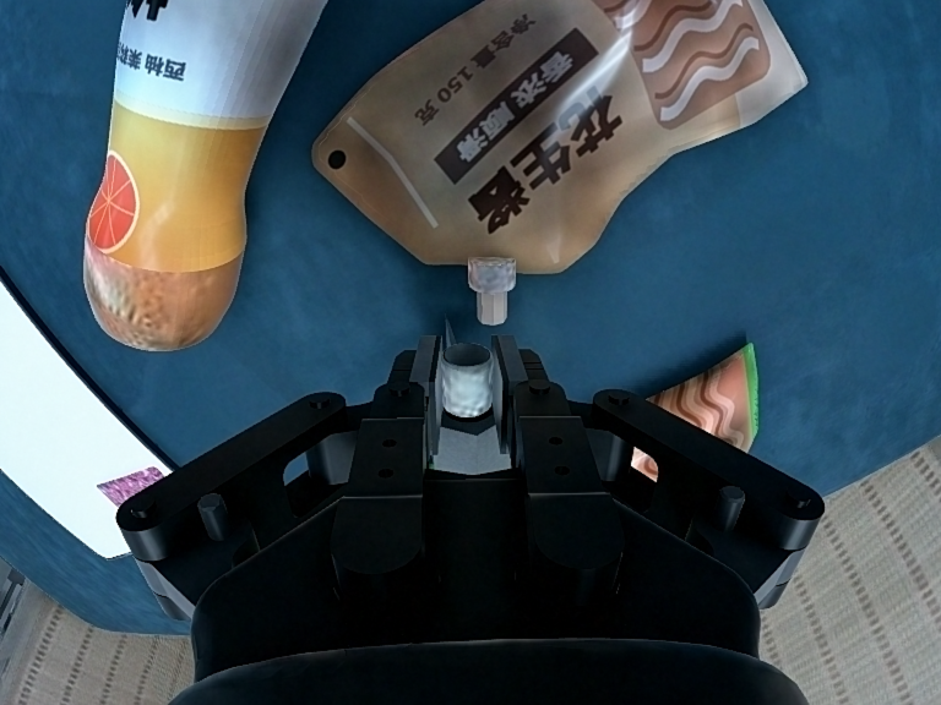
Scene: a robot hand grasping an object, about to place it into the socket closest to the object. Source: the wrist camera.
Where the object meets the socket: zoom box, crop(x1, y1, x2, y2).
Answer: crop(390, 330, 540, 480)
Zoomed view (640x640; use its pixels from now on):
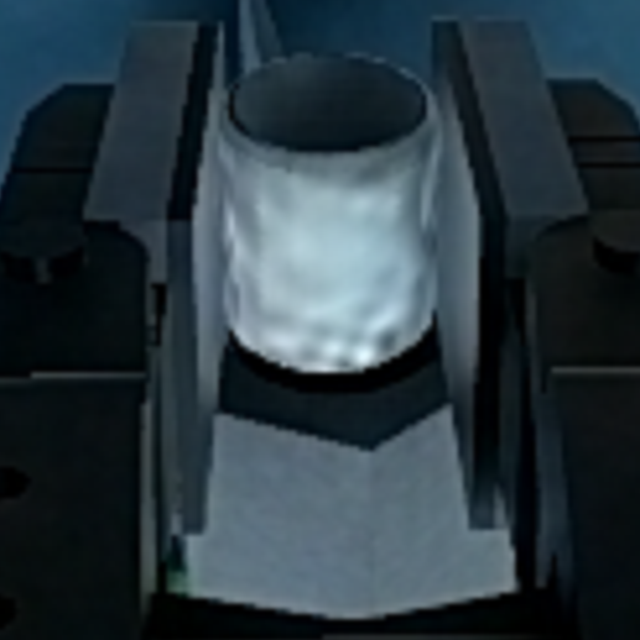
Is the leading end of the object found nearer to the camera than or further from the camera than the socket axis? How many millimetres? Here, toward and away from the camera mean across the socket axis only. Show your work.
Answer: Leading end at [328, 315], socket at [336, 315]
Gap along the axis ≈ 5.1 mm
Pushed straight in, it lands at [330, 364]
Its miss has a component of 49.0 px nearer to the camera
Scale that way ≈ 8.29 px/mm
Offset = 49.0 / 8.29 = 5.9 mm
=> 5.9 mm nearer
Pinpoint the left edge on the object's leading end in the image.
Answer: [222, 316]
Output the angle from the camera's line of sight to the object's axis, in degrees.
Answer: 52
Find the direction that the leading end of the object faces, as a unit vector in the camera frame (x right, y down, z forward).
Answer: [0.00, 0.85, 0.52]
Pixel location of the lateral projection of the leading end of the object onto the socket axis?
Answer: [335, 266]
